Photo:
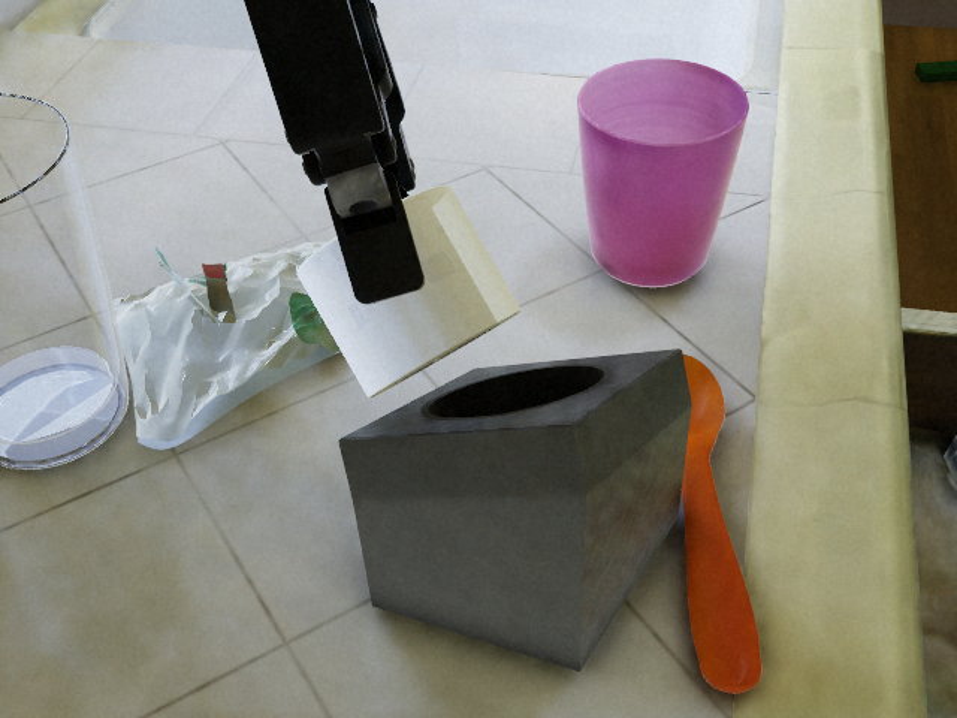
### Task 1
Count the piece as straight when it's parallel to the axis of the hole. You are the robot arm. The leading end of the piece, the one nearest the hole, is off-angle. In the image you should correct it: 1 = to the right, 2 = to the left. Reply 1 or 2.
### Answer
2
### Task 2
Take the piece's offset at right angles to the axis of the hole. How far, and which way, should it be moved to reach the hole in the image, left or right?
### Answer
20.4 mm right
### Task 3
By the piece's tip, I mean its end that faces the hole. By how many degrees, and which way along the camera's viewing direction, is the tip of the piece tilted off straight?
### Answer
10° toward the camera
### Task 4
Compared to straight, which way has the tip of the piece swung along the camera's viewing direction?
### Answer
Toward the camera
